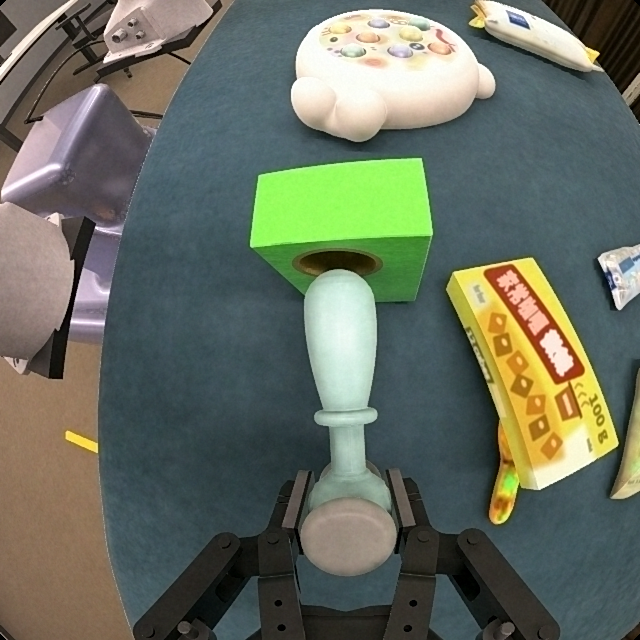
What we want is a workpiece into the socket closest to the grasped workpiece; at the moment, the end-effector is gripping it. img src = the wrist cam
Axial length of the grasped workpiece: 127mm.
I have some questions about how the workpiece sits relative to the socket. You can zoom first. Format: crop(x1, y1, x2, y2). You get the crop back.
crop(130, 200, 520, 590)
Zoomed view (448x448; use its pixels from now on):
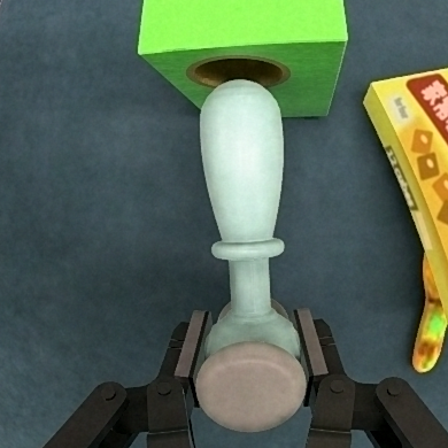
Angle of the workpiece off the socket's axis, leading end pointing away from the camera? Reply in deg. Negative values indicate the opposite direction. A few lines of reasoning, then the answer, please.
If it were straight, the workpiece would be seen about 71° from end-on
It's seen about 70° from end-on
Its tail end leans 71 - 70 = 1° toward the camera, so its leading end points away from the camera
So: +1
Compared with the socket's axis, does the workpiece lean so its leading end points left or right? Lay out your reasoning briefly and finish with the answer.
Leading end at (237, 81)
50 mm back along its center line: (245, 207)
If it were straight, that would be at (236, 207)
The difference has a component of 9.2 px right
At about 2.63 px/mm, that's 9.2 / 2.63 = 3.5 mm
Its tail end leans asin(3.5 / 50) = 4° that way, so its leading end points left
So: left
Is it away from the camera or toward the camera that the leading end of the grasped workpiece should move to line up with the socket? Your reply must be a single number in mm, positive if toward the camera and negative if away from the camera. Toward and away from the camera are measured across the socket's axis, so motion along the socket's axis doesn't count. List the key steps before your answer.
Leading end at (237, 81), socket at (238, 75)
Gap along the axis ≈ 2.7 mm
Pushed straight in, it lands at (237, 75)
Its miss has a component of 0.1 px away from the camera
Scale that way ≈ 0.85 px/mm
Offset = 0.1 / 0.85 = 0.1 mm
So: +0.1
